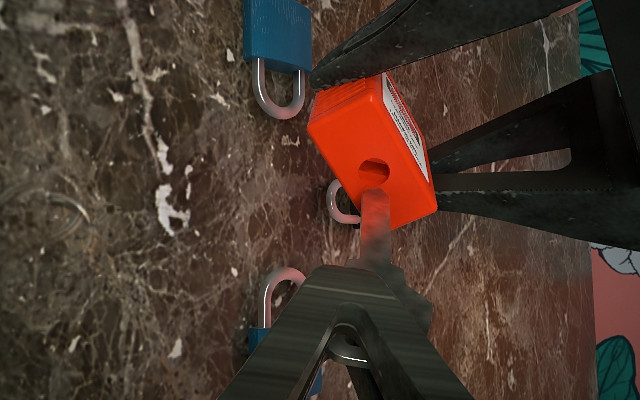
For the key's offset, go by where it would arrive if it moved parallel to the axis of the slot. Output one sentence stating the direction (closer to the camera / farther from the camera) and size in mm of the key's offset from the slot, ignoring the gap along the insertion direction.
The key is 4.8 mm farther from the camera.
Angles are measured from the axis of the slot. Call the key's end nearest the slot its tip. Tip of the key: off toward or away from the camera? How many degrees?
Toward, 3.8°
